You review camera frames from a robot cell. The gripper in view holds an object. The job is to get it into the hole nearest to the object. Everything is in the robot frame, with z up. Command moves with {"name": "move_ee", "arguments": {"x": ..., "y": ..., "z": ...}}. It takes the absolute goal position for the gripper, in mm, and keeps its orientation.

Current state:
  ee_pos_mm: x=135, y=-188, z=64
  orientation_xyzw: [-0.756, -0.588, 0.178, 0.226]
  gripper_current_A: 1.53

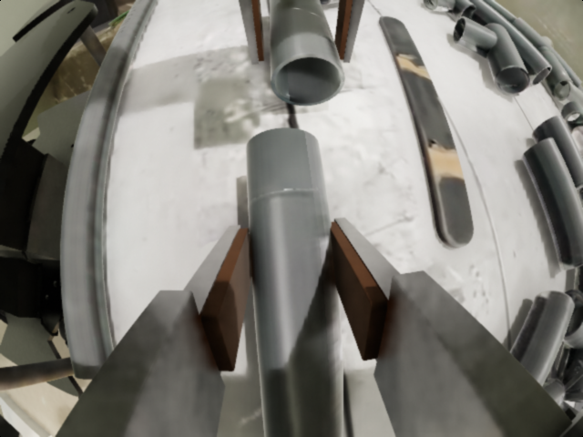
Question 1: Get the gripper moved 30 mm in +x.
{"name": "move_ee", "arguments": {"x": 165, "y": -188, "z": 64}}
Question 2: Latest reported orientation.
[-0.756, -0.588, 0.178, 0.226]
